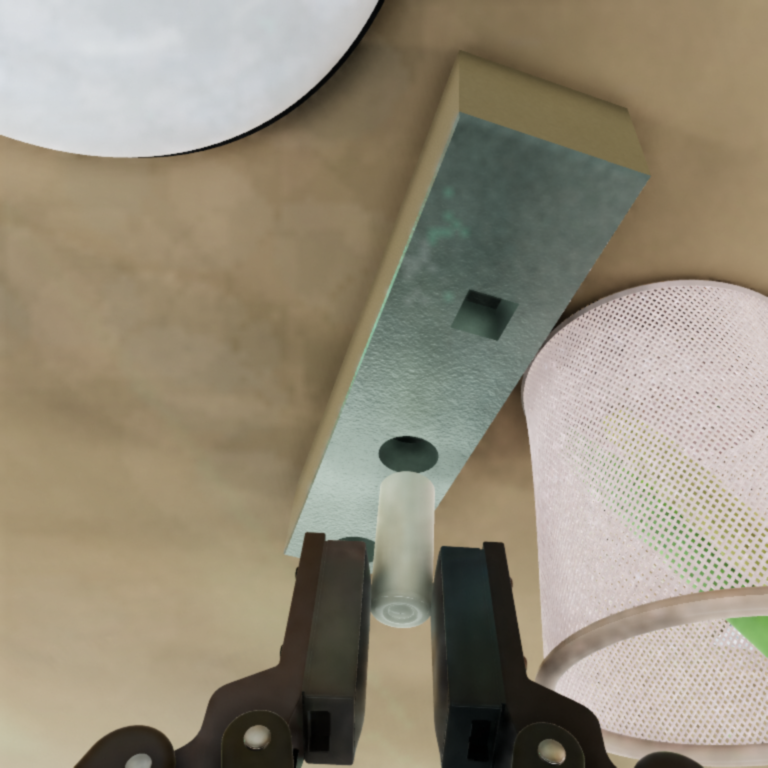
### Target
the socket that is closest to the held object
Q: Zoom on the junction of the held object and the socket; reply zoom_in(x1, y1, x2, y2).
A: zoom_in(300, 380, 630, 710)
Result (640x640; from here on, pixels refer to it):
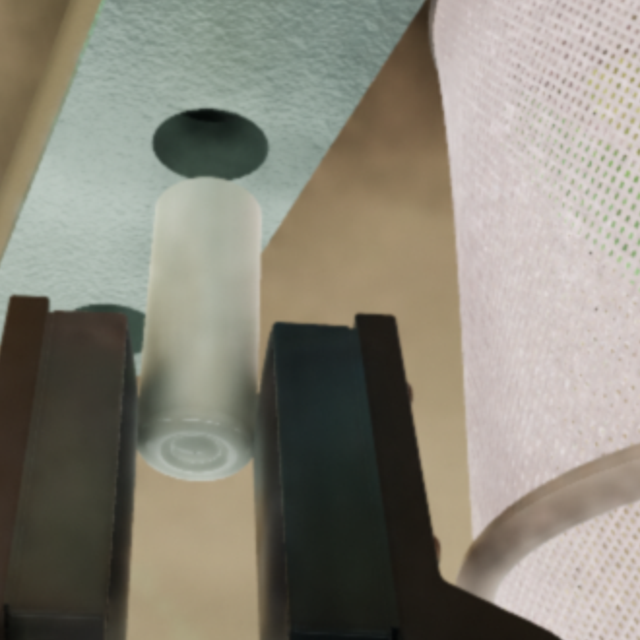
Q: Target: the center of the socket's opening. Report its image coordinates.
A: [210, 146]
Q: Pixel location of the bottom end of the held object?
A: [208, 211]
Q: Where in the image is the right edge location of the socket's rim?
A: [268, 150]
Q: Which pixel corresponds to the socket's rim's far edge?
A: [208, 181]
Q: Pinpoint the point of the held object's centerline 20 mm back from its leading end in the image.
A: [201, 325]
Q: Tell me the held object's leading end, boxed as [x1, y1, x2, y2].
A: [156, 175, 260, 245]
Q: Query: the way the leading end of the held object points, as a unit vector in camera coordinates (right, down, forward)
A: [0.07, -0.65, 0.75]
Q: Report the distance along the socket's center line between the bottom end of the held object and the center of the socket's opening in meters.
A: 0.0133 m
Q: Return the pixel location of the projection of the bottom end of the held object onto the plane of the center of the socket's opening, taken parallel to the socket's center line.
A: [212, 139]
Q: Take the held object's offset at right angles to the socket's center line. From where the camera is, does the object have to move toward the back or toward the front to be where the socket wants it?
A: back
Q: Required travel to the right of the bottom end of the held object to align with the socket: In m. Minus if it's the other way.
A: -0.0003
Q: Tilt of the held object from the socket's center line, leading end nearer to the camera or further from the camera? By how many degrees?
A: 5.1 degrees further
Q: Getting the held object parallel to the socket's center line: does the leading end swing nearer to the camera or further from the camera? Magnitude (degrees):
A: 5.1 degrees nearer
